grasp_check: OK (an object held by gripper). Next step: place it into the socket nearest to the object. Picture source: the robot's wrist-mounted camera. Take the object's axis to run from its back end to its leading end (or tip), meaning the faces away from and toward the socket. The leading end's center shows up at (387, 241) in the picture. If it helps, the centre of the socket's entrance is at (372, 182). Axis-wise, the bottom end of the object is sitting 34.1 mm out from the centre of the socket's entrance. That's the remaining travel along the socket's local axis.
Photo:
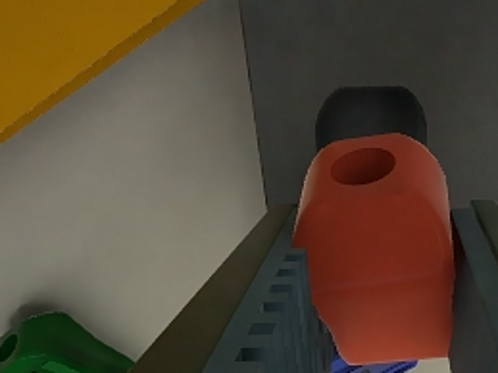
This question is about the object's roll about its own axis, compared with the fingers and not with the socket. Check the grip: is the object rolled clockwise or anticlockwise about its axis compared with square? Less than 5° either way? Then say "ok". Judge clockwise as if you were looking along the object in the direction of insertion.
Anticlockwise

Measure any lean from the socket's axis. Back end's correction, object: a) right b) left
a

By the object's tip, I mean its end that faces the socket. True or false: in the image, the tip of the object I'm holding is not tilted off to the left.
True

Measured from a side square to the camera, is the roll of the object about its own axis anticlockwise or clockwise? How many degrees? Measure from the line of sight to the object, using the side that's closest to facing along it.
Anticlockwise, 10.7°

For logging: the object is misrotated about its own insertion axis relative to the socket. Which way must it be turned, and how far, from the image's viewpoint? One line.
clockwise 9.8 degrees

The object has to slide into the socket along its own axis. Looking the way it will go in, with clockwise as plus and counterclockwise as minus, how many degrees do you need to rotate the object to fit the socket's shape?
+9.8°

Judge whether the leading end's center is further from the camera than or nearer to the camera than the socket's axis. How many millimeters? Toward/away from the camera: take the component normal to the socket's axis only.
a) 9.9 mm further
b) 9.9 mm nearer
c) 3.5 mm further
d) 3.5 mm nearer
d

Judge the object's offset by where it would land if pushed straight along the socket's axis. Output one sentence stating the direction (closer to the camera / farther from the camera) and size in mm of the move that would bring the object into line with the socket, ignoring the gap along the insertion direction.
Move it 3.5 mm farther from the camera.

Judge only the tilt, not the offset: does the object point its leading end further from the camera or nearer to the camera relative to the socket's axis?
Nearer

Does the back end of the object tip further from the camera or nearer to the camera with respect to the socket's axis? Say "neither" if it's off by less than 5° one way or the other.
Further
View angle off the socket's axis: 20.7°
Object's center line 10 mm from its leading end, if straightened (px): (397, 272)
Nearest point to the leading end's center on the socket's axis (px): (398, 258)
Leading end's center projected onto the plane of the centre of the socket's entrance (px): (363, 168)
